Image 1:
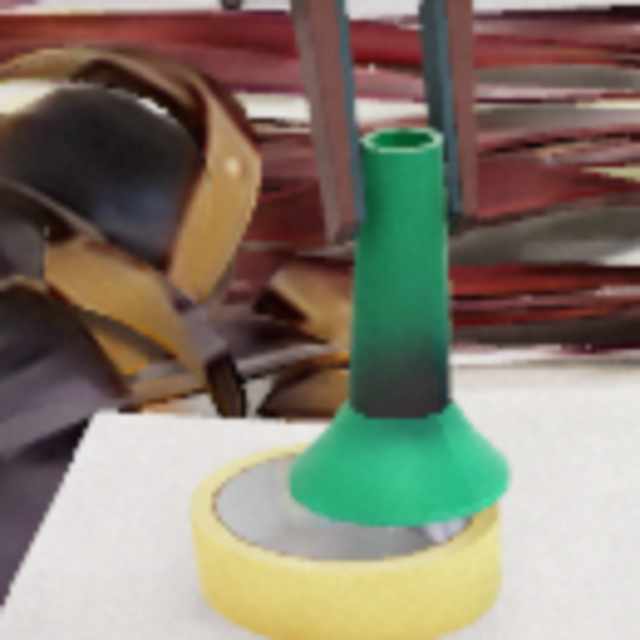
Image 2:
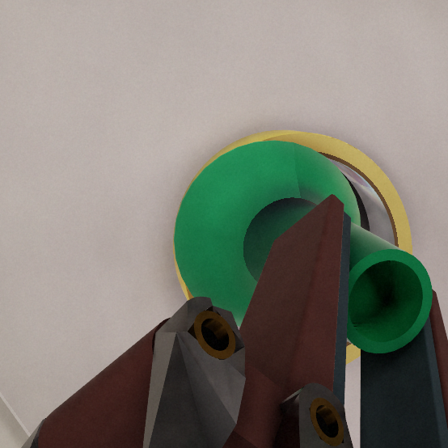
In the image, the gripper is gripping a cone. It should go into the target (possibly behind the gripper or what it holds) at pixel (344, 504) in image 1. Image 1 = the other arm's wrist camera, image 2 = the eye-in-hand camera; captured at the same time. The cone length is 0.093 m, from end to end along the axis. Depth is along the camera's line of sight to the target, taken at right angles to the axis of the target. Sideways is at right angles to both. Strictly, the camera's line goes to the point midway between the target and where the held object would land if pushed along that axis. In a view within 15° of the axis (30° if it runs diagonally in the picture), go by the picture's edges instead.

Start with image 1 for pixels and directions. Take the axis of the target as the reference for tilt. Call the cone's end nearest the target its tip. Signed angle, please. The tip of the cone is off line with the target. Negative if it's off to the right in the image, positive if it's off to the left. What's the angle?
-2°
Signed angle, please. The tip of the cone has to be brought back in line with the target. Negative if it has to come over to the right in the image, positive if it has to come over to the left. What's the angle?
2°
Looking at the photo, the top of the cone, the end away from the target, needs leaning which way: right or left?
right
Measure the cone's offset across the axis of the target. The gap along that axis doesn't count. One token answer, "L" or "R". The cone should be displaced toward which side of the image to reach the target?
L
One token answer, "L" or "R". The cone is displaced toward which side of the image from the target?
R
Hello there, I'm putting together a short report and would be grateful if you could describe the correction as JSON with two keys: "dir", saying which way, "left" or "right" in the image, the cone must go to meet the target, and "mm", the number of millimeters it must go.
{"dir": "left", "mm": 16.6}
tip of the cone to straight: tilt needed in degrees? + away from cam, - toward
+2°
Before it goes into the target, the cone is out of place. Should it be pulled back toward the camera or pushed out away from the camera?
Pulled back
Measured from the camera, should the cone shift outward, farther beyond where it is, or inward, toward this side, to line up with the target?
Inward
